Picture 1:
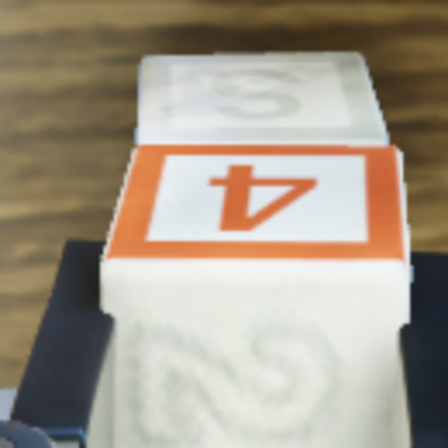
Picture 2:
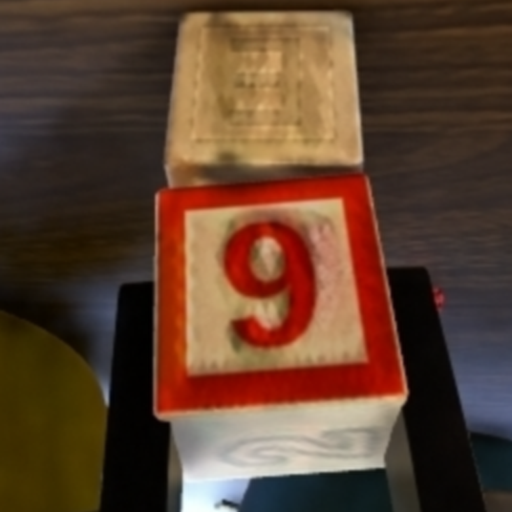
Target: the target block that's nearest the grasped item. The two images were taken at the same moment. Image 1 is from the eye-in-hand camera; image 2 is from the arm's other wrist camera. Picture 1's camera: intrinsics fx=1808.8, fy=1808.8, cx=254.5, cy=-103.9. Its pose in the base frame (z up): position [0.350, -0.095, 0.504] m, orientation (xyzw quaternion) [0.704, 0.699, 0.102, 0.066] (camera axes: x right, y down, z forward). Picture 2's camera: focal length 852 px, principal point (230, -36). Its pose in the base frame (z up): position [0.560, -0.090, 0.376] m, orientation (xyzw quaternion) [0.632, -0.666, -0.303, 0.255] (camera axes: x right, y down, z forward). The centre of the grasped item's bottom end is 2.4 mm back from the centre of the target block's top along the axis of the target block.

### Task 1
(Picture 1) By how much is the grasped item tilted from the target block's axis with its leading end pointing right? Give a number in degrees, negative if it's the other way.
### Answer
5

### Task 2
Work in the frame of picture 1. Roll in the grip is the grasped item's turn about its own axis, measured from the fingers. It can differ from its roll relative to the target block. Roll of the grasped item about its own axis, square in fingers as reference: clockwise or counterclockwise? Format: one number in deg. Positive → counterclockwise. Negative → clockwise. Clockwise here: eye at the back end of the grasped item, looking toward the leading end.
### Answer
2
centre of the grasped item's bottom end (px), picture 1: (265, 267)
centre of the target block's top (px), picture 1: (263, 260)
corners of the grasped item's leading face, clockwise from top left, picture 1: (133, 137), (401, 142), (394, 393), (136, 386)
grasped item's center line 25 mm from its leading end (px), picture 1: (257, 378)
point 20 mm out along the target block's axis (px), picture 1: (274, 343)
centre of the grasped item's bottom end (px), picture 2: (264, 228)
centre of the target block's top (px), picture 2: (265, 213)
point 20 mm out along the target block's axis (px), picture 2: (263, 348)
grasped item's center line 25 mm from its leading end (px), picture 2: (278, 406)
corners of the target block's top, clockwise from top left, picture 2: (159, 164), (365, 164), (357, 255), (182, 253)
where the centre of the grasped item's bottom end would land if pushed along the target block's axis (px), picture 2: (264, 213)
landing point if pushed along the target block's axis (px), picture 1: (264, 258)
